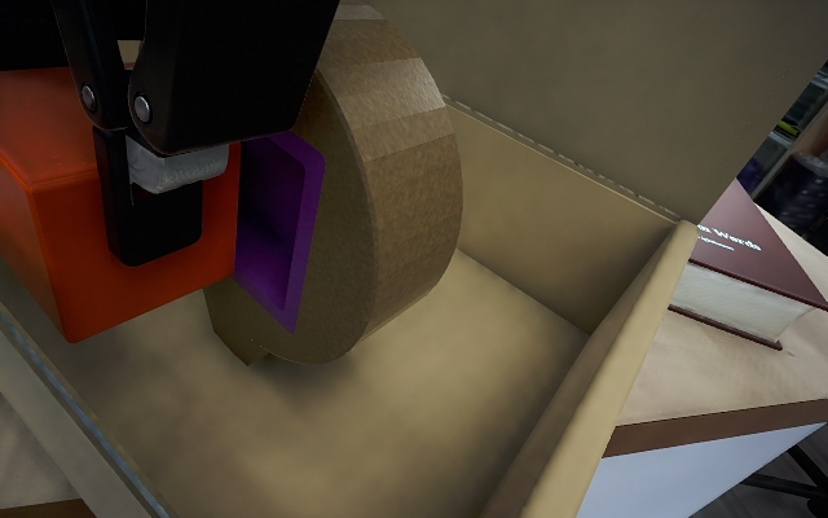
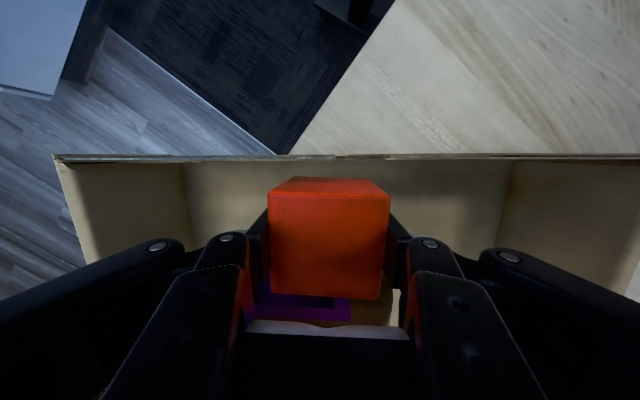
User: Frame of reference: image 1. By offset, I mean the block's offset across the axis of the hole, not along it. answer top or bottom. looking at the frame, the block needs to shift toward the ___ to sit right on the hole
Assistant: bottom

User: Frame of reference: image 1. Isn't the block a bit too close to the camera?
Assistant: No

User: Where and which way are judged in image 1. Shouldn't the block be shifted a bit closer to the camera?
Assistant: Yes

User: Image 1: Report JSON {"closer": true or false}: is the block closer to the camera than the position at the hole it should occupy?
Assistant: {"closer": false}
